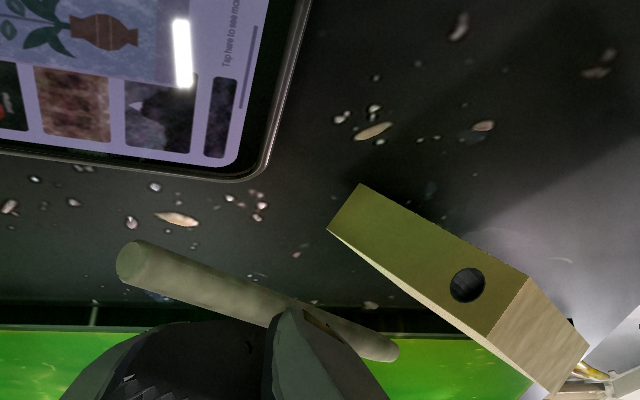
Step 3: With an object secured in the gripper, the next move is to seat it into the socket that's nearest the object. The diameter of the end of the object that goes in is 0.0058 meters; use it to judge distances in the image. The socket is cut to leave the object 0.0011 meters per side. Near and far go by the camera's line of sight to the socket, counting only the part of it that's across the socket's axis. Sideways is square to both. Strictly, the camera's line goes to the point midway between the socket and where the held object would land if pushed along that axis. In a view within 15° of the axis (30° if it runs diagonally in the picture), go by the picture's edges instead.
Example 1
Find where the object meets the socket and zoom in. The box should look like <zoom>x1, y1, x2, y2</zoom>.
<zoom>330, 200, 530, 400</zoom>
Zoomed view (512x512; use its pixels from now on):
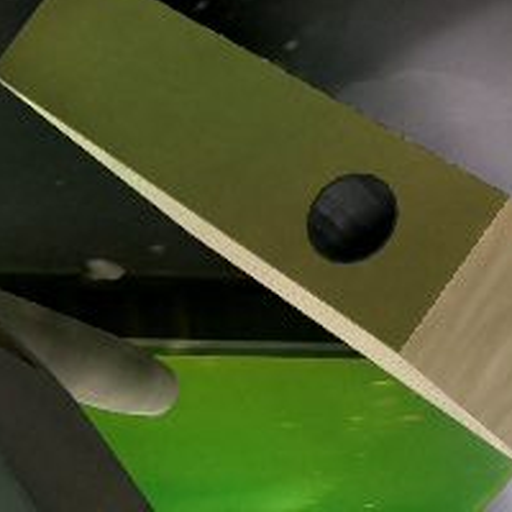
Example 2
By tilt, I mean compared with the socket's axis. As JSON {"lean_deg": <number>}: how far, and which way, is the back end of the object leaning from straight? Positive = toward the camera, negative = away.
{"lean_deg": 6.7}
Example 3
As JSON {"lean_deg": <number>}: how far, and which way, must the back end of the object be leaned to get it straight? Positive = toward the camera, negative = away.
{"lean_deg": -6.7}
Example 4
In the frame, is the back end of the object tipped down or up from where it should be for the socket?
down
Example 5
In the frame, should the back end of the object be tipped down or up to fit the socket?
up
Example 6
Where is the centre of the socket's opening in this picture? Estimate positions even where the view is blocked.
[351, 217]
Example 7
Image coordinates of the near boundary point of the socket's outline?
[384, 240]
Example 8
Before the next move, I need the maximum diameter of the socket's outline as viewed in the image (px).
90
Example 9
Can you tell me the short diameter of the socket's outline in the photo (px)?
77
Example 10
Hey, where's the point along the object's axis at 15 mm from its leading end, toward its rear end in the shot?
[72, 359]
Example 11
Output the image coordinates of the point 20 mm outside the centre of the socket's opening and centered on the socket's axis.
[249, 122]
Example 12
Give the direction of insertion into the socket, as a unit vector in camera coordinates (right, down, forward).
[0.57, 0.48, 0.67]
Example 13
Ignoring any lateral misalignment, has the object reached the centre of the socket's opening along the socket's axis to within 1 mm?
No
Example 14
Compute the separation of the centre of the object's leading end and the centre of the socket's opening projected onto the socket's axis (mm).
11
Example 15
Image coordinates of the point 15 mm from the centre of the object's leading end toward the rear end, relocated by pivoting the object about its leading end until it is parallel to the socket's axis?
[70, 330]
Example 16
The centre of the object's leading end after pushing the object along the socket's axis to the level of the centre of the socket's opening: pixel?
[228, 432]
